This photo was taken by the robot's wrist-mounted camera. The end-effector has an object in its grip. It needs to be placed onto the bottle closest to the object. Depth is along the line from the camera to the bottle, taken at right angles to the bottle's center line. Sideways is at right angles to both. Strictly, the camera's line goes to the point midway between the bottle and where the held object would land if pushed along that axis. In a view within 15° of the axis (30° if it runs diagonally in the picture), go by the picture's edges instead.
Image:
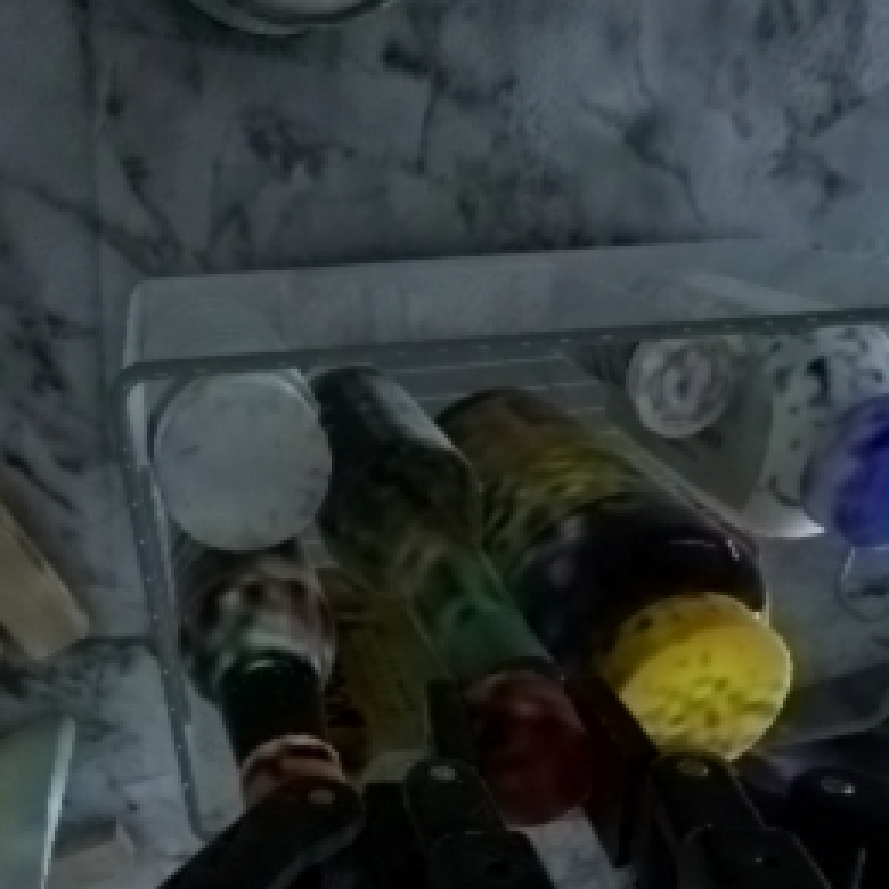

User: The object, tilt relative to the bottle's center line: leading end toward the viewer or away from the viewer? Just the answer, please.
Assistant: away

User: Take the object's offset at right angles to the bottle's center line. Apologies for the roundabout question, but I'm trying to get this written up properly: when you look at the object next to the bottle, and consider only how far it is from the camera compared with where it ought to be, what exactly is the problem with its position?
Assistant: It's too close to the camera

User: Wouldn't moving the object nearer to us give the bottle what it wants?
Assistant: No

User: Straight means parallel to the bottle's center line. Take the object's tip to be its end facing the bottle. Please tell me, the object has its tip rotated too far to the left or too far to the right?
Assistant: Too far to the right.

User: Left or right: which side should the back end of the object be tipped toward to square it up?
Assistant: Right
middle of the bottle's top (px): (517, 697)
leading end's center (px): (511, 724)
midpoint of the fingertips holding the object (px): (509, 719)
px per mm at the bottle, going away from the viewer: 3.4
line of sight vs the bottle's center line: 44°
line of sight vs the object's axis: 32°
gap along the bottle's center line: 8.9 mm
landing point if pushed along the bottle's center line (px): (495, 698)
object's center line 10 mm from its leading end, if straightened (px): (530, 756)
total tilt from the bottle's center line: 15°
